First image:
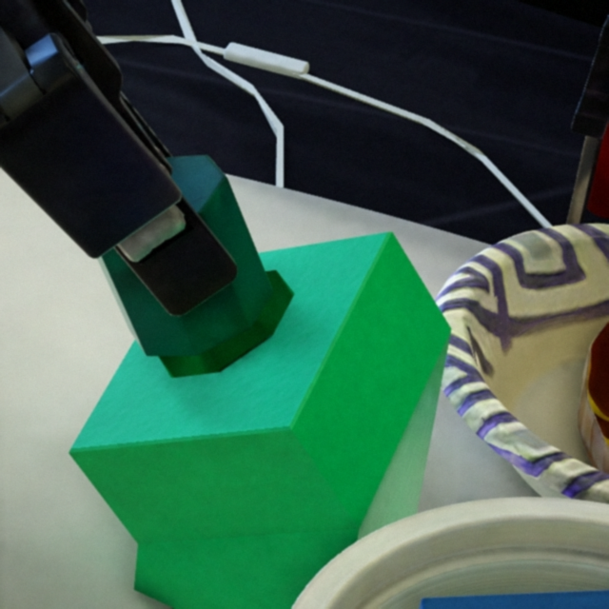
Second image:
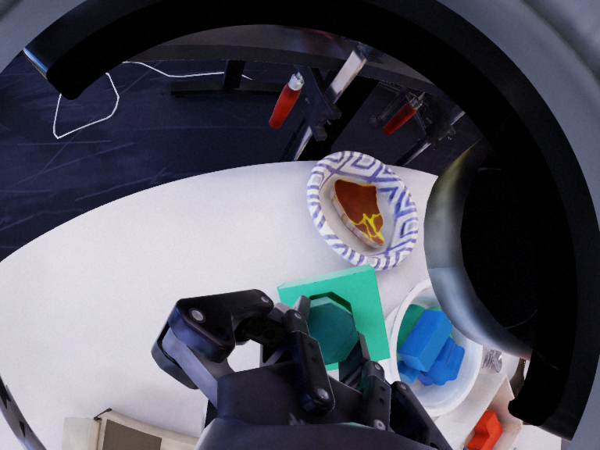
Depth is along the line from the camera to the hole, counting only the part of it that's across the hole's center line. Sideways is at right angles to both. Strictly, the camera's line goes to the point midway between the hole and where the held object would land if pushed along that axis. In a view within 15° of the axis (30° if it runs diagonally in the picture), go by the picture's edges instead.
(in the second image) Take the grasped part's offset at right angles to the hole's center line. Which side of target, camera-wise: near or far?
Far.
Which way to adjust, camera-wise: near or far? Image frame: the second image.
Near.
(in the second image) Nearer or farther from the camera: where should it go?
nearer
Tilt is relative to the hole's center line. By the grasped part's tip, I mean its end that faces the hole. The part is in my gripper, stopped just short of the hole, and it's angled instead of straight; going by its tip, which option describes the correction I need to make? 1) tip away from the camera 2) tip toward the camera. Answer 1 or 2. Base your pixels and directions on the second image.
2
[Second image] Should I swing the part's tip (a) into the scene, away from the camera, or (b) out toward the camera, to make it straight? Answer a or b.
b
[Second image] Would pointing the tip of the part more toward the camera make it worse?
No
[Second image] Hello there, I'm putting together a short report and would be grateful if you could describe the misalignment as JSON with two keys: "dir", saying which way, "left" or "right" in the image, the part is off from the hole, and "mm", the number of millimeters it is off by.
{"dir": "left", "mm": 2.6}
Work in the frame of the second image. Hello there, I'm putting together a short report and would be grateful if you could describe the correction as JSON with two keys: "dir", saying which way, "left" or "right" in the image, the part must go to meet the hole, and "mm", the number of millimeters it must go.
{"dir": "right", "mm": 2.6}
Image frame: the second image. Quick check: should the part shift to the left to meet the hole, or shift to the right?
It should shift to the right.
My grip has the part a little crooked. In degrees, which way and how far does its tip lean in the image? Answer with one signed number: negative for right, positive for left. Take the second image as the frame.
6°
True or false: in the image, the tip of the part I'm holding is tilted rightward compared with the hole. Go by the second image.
False
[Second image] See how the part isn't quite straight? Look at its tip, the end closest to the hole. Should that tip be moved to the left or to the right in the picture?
Right
